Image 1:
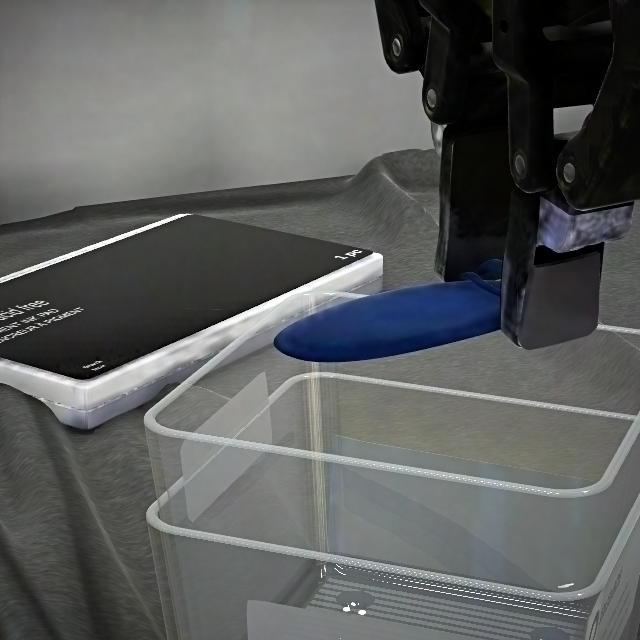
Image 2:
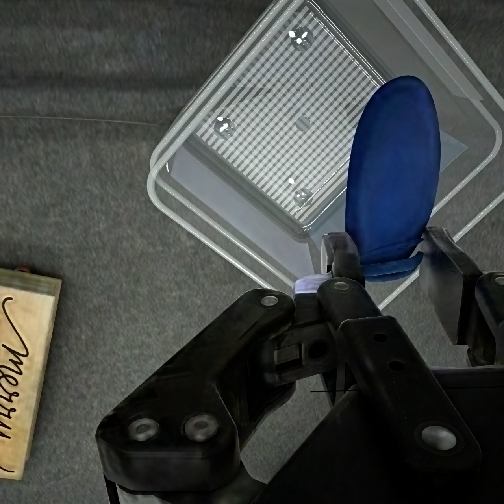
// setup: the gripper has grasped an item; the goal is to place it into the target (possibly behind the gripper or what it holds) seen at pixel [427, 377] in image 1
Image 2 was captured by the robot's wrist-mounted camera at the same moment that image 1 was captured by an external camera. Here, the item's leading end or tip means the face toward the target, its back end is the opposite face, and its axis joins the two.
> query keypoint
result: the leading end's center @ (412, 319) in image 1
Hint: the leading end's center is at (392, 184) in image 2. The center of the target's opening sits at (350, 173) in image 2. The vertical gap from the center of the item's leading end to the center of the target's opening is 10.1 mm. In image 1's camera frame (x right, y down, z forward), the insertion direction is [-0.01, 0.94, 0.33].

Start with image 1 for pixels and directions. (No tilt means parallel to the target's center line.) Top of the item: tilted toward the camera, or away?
Toward

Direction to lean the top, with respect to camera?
Away from the camera.

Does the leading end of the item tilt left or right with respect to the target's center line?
Right

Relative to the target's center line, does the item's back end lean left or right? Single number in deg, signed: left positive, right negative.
3

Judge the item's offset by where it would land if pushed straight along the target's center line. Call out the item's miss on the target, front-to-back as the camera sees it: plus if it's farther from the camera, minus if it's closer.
+10.1 mm

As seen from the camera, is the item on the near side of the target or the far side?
far

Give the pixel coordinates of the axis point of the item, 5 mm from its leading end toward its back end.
(412, 300)

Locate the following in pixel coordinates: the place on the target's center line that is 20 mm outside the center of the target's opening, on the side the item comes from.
(430, 292)

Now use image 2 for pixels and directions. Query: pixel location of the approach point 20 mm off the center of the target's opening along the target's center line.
(369, 194)

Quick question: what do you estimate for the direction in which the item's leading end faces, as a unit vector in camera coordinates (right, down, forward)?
[0.01, -0.34, 0.94]

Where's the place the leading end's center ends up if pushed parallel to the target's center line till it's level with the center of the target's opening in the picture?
(381, 174)

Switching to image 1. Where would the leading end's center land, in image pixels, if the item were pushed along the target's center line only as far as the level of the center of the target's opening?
(411, 361)

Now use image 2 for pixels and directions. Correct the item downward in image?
No

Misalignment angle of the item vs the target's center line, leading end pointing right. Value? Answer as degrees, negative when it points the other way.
8
